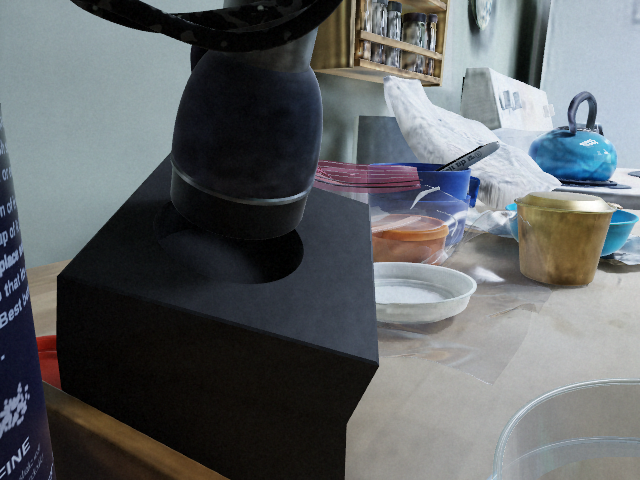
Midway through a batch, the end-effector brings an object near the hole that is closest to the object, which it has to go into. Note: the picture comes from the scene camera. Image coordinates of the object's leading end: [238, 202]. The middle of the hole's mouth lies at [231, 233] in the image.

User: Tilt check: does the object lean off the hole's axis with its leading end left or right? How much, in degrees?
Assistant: right, 4°
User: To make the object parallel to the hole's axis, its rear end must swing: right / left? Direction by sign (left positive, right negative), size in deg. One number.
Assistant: -4
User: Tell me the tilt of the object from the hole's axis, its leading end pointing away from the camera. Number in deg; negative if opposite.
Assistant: 0
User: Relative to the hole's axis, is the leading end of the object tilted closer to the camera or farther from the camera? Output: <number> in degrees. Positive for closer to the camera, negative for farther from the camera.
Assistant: 0
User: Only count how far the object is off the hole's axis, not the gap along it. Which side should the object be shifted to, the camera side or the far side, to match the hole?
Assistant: The camera side, 3 mm.
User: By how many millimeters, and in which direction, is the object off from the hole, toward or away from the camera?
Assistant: 3 mm away from the camera
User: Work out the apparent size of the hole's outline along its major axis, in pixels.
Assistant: 153 px
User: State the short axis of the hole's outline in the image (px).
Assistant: 85 px
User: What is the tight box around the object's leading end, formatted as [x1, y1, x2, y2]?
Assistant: [170, 171, 302, 241]
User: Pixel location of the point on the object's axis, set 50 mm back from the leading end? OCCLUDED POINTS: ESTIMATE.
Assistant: [266, 42]
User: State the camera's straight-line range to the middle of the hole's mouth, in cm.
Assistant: 15.6 cm
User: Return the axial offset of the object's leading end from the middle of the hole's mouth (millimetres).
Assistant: 10 mm
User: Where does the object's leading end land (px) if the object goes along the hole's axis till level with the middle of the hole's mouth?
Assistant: [232, 228]
